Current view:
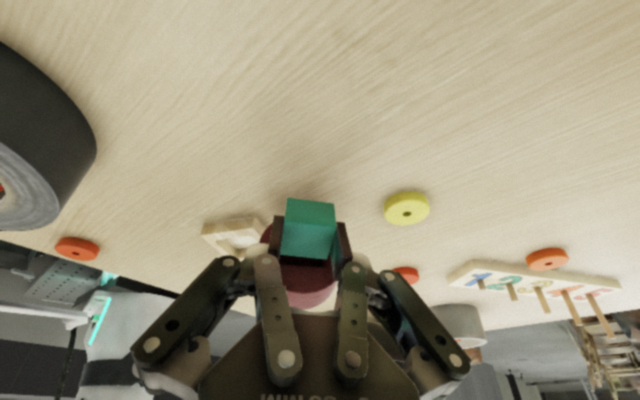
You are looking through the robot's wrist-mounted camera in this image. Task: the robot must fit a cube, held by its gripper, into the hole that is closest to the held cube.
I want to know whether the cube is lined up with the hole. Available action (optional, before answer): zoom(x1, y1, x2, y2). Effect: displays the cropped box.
zoom(240, 190, 340, 290)
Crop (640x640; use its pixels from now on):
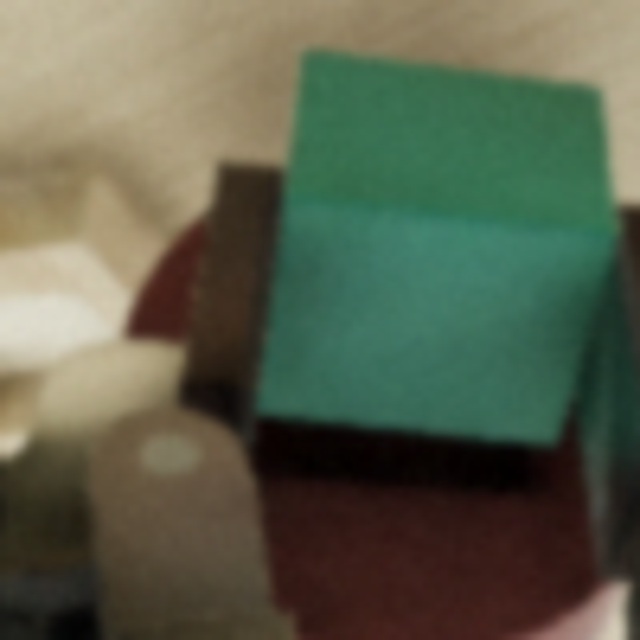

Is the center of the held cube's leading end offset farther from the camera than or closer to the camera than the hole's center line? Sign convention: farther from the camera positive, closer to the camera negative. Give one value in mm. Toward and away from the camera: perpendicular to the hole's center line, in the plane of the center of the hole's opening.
-1

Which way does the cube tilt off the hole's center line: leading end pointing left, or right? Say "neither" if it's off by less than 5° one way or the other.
neither

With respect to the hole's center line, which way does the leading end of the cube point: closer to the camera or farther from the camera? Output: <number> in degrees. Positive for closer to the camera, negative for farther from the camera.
16

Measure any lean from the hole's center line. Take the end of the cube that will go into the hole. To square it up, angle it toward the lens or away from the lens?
Away from the lens
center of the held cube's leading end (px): [409, 351]
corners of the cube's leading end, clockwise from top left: [269, 258], [549, 291], [558, 450], [251, 418]
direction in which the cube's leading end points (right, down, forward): [-0.18, 0.79, 0.59]
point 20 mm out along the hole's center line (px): [420, 294]
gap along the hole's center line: 9 mm
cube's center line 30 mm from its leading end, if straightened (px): [435, 208]
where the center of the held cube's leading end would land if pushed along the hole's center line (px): [402, 386]
